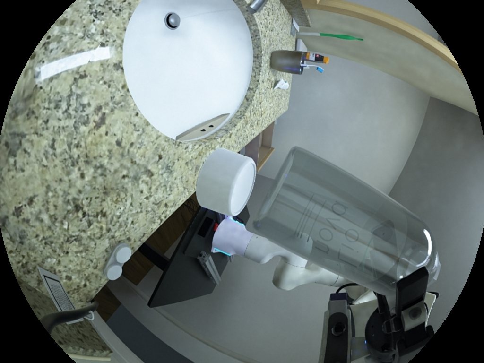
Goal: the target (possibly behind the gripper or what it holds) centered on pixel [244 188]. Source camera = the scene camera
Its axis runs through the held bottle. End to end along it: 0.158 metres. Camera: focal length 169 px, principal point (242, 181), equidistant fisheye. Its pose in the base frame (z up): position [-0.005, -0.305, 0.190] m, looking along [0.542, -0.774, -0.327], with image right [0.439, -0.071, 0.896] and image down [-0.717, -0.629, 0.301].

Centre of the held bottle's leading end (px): (273, 186)
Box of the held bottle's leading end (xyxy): [250, 144, 293, 227]
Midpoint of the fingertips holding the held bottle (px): (394, 241)
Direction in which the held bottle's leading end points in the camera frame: [-0.86, -0.46, 0.22]
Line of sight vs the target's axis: 73°
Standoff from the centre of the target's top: 12.8 mm
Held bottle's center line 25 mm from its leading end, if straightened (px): (313, 200)
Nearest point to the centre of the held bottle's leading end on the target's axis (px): (266, 196)
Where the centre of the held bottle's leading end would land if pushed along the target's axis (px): (253, 180)

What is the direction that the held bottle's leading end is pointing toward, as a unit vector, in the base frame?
[0.07, 0.18, -0.98]

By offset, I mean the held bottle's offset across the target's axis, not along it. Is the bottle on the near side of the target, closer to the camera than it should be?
No

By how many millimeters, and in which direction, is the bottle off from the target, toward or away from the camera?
10.2 mm away from the camera

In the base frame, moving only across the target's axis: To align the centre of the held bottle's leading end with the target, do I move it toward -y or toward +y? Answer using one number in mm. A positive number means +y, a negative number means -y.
4.8

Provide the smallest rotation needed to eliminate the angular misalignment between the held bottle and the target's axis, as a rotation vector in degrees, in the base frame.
[-10, 4, 0]

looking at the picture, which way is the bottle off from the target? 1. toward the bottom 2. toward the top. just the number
2

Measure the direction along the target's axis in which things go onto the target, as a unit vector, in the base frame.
[0.00, 0.00, -1.00]

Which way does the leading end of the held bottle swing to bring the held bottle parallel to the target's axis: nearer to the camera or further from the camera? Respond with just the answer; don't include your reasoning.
Further

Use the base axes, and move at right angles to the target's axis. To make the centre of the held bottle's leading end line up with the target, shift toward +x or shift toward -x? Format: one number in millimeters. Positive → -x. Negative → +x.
10.9

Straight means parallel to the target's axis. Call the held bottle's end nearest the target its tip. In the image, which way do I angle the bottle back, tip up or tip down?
Tip down

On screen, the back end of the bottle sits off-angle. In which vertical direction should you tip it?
Up
